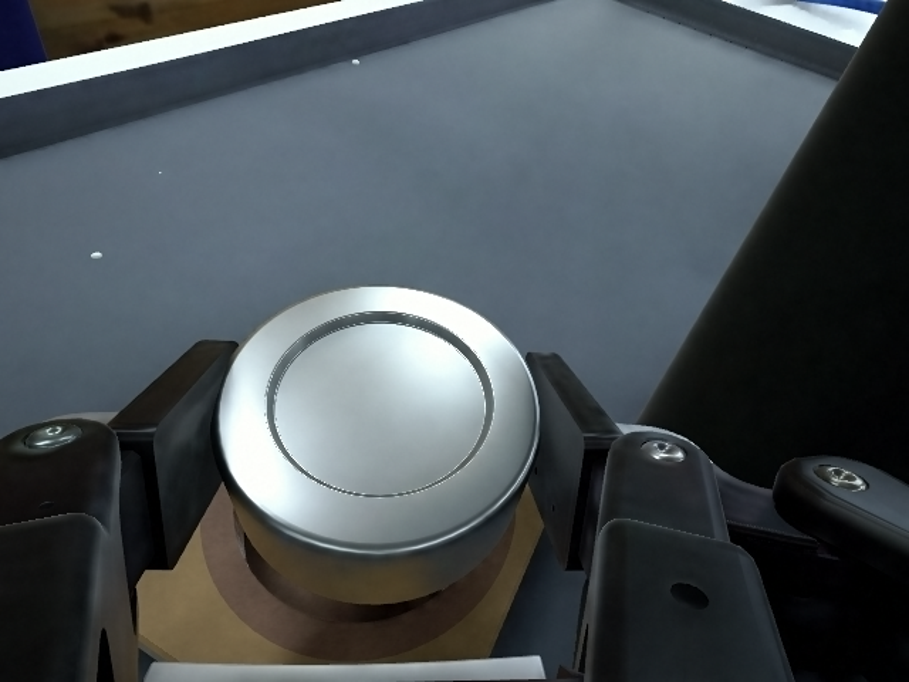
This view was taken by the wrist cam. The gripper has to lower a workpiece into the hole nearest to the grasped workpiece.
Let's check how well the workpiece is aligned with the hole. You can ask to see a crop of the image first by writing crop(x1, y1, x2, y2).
crop(50, 172, 560, 682)
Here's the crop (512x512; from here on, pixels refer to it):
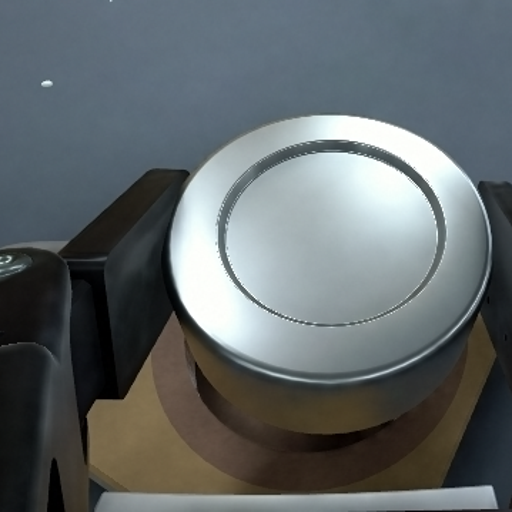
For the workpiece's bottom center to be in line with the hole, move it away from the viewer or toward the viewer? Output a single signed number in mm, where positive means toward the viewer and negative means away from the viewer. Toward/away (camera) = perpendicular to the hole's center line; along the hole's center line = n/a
-5
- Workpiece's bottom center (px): x=333, y=286
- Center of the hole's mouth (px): x=316, y=318
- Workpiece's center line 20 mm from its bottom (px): x=334, y=227
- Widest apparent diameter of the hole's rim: 257 px
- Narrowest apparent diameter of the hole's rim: 231 px
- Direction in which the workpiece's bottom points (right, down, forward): [-0.11, 0.66, 0.74]
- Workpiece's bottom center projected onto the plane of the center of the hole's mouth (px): x=332, y=336
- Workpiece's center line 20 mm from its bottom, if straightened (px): x=333, y=226
